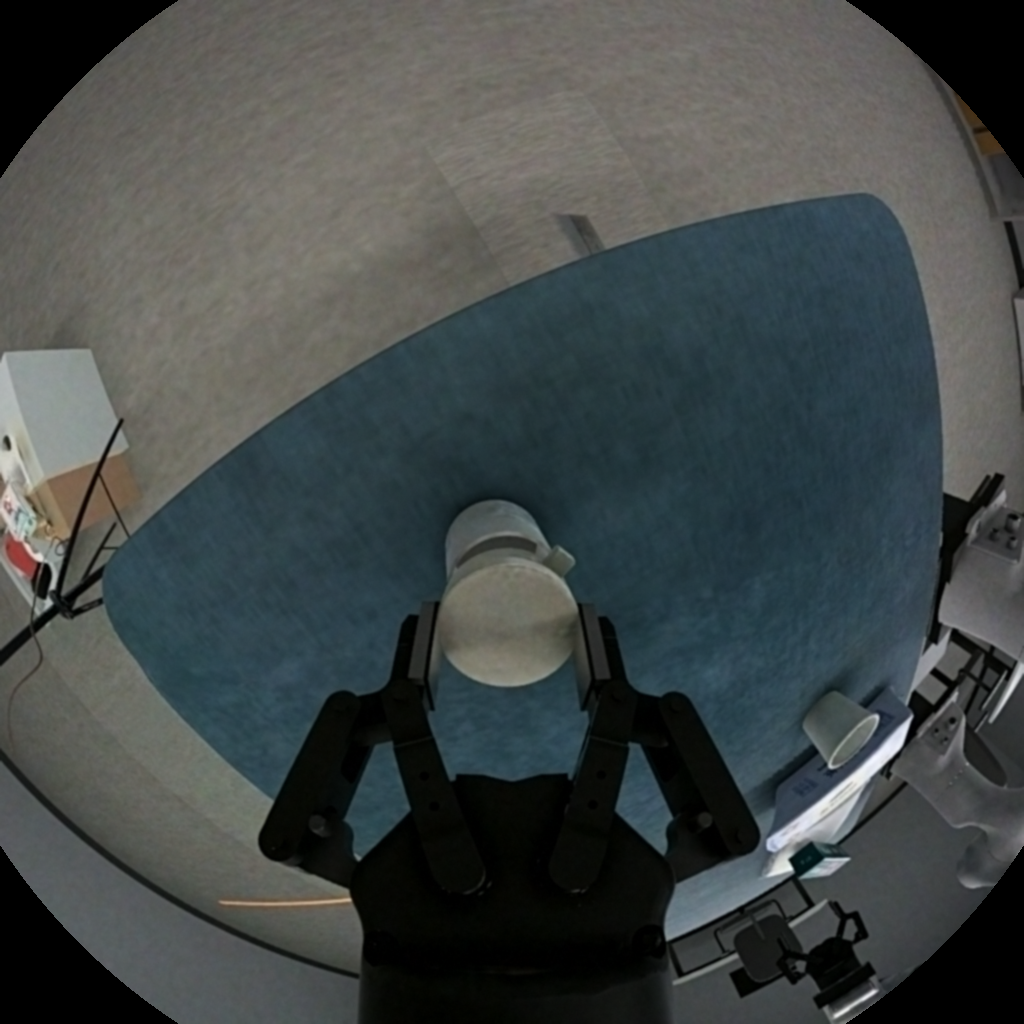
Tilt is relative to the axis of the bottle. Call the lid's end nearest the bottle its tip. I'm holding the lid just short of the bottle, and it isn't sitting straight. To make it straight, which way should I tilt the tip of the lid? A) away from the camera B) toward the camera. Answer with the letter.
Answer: B
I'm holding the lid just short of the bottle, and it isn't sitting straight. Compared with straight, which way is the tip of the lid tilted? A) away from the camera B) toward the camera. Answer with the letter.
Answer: A
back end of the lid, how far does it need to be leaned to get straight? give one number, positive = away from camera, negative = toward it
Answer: +5°
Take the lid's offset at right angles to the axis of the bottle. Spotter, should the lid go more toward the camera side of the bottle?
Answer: Yes
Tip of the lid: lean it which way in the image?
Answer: Left
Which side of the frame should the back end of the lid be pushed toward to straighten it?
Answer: Right
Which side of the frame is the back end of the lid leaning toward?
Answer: Left
